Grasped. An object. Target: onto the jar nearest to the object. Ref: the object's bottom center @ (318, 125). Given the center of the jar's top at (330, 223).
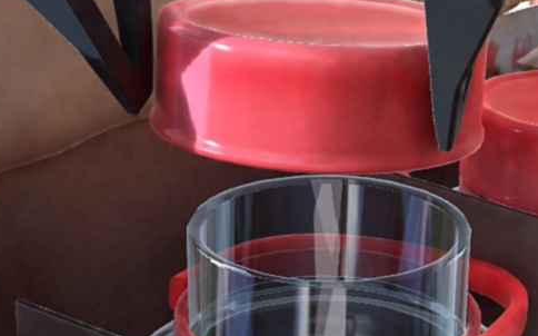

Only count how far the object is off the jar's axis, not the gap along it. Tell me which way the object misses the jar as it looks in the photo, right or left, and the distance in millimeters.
Left, 4.6 millimeters

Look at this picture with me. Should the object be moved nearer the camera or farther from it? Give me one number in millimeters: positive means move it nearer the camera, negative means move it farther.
-9.4 mm

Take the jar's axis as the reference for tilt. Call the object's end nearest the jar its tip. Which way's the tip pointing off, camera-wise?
Toward the camera.

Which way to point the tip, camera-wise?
Away from the camera.

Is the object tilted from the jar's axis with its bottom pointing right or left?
Left

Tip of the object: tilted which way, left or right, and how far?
2° to the left
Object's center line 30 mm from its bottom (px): (323, 36)
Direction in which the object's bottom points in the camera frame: [-0.07, 0.95, 0.30]
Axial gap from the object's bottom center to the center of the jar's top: 38.5 mm
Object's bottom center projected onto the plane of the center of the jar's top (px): (316, 233)
